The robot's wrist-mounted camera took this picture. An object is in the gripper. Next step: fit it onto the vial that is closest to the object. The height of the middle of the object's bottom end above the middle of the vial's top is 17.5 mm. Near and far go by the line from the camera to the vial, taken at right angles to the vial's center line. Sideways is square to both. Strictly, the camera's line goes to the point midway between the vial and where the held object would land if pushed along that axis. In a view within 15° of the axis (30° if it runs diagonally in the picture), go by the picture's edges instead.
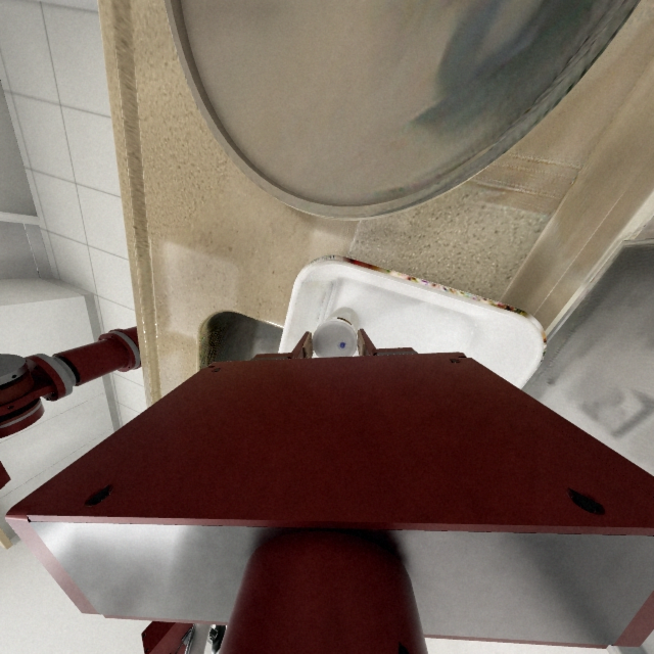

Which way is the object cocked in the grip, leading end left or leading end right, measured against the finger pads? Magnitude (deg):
0°
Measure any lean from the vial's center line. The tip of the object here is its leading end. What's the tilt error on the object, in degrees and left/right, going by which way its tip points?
7° left
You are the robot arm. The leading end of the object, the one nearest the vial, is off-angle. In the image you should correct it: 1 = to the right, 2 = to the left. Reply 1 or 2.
1
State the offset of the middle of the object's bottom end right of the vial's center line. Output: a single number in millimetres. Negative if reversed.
0.1
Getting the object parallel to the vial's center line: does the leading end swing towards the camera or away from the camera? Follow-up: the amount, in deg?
towards, 8°
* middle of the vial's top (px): [337, 334]
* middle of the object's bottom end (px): [334, 340]
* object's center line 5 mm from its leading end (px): [334, 341]
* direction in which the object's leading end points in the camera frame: [0.06, -0.25, 0.97]
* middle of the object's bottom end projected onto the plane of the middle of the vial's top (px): [337, 334]
